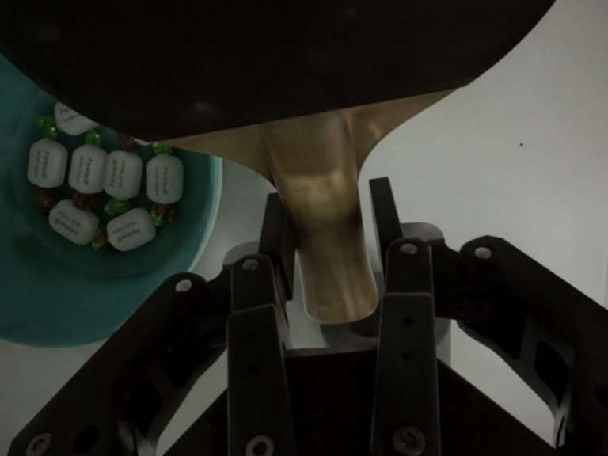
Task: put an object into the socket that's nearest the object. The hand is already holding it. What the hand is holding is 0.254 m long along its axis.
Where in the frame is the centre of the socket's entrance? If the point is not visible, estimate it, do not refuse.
(383, 312)

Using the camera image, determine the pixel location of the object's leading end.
(340, 299)

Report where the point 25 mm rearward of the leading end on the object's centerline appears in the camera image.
(333, 265)

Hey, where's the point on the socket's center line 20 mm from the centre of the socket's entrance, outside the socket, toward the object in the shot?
(379, 280)

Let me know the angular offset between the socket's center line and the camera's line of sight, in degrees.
45

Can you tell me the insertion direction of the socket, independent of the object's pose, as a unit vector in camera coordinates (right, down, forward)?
[0.18, 0.82, 0.54]

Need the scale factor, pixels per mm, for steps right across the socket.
2.2

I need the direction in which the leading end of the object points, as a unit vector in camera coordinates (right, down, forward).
[0.17, 0.68, 0.71]

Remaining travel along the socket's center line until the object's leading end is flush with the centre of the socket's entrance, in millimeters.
13.1 mm

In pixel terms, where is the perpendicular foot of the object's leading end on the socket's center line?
(380, 291)

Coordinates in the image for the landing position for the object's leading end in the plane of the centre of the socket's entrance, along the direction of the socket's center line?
(344, 319)

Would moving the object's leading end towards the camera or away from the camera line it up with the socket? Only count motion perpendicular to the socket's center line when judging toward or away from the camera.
Away

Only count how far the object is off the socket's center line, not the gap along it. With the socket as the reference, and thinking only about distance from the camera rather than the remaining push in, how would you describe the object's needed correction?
Further from the camera

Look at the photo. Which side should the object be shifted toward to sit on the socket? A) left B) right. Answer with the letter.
B

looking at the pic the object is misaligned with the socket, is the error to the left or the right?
to the left

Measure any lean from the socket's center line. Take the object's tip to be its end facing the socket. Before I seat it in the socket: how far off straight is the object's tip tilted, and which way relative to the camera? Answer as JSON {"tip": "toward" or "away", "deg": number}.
{"tip": "away", "deg": 13}

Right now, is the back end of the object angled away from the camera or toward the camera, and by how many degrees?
Toward the camera, 13 degrees
